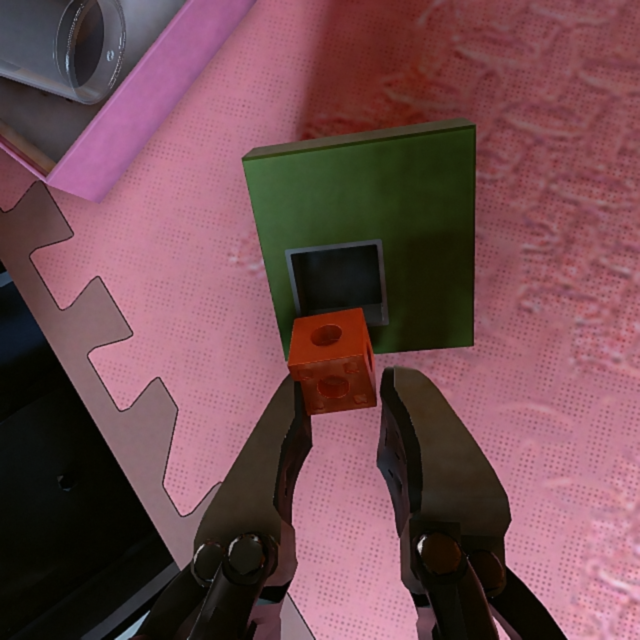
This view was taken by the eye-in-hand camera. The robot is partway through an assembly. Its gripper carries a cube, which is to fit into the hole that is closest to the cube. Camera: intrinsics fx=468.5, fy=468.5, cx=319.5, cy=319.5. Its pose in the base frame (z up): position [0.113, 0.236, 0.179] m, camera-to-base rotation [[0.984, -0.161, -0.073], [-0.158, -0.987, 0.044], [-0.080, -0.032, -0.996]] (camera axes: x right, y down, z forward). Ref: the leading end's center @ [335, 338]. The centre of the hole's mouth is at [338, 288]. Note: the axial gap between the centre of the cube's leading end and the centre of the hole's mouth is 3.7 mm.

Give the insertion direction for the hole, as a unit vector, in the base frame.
[0.09, 0.50, -0.86]
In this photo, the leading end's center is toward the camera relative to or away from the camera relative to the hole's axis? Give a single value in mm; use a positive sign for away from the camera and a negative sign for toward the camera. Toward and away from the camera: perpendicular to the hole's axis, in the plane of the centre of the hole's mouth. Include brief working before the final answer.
Leading end at [335, 338], hole at [338, 288]
Gap along the axis ≈ 3.7 mm
Pushed straight in, it lands at [336, 332]
Its miss has a component of 43.6 px away from the camera
Scale that way ≈ 3.0 px/mm
Offset = 43.6 / 3.0 = 14.5 mm
=> 14.5
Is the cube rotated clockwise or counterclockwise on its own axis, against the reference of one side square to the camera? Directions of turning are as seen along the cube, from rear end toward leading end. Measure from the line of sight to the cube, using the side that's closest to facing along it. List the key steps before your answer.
Across its leading end, its midline runs from [303, 343] to [368, 333]
Square to the camera, that would run from [302, 337] to [369, 340]
So it's rolled about 15° counterclockwise
=> Counterclockwise
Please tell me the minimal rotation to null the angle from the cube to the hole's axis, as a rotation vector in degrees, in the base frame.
[-9, 1, 0]
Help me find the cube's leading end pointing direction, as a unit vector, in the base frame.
[0.09, 0.64, -0.77]
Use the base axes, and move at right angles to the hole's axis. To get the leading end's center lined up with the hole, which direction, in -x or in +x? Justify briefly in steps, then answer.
Move right ≈ -0.4 mm, along [0.97, -0.24, -0.05]
Move away from the camera ≈ -14.5 mm, along [-0.23, -0.83, -0.51]
x: -0.4 × 0.97 + -14.5 × -0.23 = 2.9 mm
=> +x
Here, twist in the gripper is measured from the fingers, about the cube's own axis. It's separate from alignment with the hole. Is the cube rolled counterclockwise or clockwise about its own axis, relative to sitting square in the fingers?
Counterclockwise
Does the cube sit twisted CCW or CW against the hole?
It sits twisted 6° CCW.
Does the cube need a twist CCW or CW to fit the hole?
It needs a 6° twist CW.
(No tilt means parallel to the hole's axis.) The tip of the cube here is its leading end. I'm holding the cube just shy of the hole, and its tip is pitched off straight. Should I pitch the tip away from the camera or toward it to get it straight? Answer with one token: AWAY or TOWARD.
AWAY
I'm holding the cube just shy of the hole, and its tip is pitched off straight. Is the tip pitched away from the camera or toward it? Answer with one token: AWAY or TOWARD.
TOWARD
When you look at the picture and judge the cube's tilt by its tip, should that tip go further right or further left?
The tip should go further right.
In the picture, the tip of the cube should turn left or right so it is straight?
right
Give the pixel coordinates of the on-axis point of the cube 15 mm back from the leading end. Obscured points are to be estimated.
[334, 374]
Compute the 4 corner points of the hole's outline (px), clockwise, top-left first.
[290, 253], [376, 244], [384, 321], [304, 328]
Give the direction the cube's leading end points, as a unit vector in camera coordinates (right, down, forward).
[0.05, -0.62, 0.78]
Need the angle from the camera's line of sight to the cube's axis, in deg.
40 degrees
